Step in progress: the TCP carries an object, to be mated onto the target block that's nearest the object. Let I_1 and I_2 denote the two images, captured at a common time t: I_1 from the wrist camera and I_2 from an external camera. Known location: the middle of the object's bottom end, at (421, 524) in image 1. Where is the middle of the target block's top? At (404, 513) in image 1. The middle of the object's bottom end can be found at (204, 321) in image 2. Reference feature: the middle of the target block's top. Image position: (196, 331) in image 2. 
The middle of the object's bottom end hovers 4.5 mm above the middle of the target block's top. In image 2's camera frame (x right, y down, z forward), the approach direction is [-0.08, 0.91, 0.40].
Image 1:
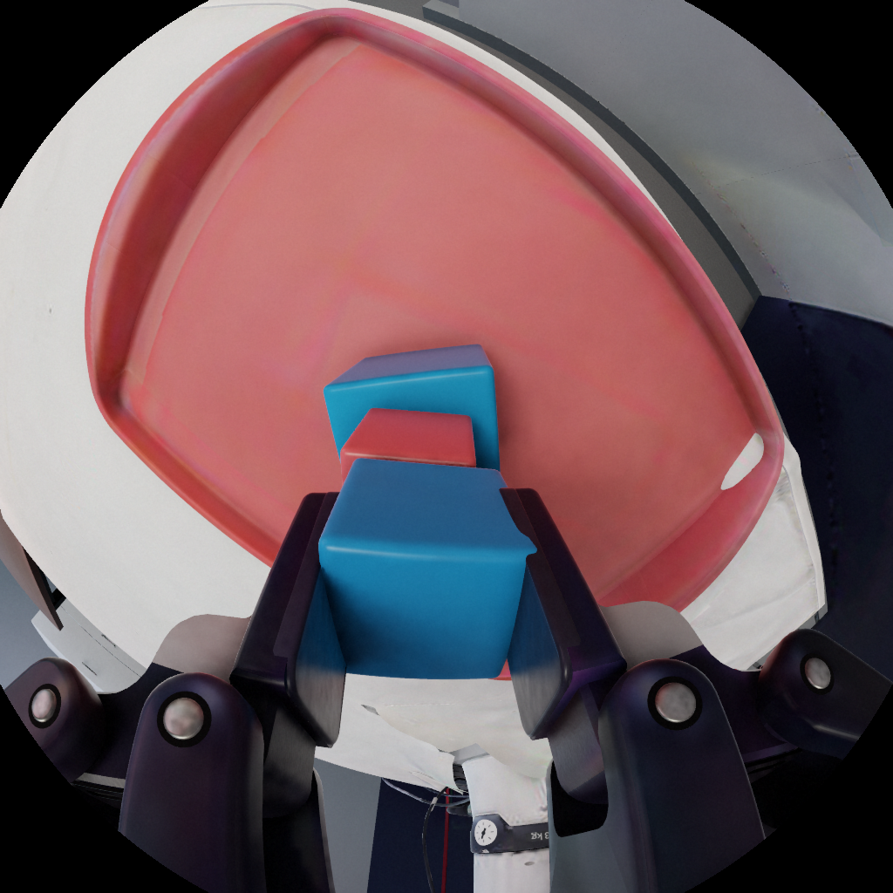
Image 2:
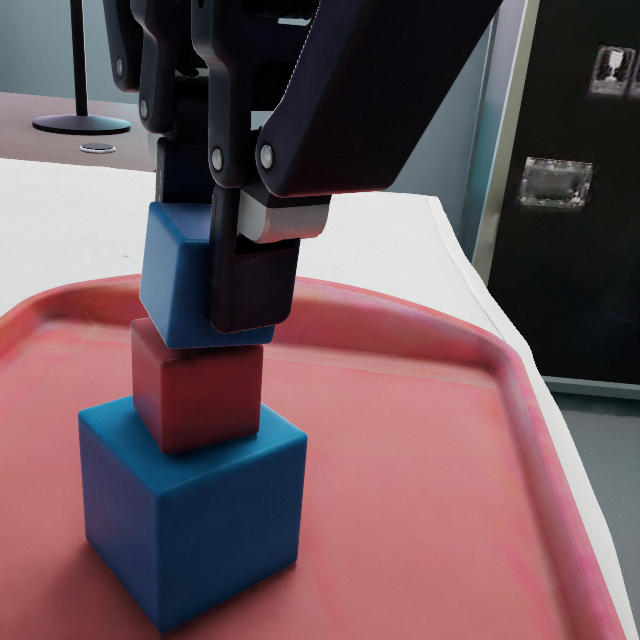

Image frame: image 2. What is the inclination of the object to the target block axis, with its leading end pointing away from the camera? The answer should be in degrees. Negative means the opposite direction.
+3
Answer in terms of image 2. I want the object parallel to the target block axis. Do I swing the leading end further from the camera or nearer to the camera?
nearer
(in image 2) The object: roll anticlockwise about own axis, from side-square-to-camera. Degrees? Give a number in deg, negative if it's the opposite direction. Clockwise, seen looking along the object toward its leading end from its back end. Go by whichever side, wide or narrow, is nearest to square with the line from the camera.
+23
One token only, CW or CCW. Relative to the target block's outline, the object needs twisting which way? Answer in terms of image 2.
CCW
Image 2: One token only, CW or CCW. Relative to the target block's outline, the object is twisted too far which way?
CW
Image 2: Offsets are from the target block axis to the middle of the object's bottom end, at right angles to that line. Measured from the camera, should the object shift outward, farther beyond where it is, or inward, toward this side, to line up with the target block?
Outward
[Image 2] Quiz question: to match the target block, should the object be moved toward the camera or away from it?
Away from it
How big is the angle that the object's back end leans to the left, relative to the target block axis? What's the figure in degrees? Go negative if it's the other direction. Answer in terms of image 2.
-7
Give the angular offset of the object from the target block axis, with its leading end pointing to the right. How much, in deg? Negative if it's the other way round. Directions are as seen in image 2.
-7
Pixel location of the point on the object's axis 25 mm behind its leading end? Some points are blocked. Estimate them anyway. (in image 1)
(424, 610)
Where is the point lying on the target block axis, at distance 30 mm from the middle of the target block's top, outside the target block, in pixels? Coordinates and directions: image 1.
(381, 620)
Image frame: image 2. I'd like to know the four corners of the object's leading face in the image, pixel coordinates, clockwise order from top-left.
(137, 299), (234, 297), (273, 345), (167, 351)
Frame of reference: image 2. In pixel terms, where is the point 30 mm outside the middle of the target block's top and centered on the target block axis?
(197, 227)
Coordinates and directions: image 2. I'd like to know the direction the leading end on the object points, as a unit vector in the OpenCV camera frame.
[-0.21, 0.88, 0.42]
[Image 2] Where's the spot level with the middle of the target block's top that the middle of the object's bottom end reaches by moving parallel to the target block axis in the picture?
(203, 336)
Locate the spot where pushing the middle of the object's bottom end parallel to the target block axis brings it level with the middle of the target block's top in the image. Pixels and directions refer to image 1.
(423, 512)
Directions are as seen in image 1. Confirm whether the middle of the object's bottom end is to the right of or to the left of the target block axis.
right
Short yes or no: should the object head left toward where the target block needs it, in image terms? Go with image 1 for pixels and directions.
Yes
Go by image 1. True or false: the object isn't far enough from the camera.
True
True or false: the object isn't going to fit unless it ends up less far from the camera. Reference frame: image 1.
False
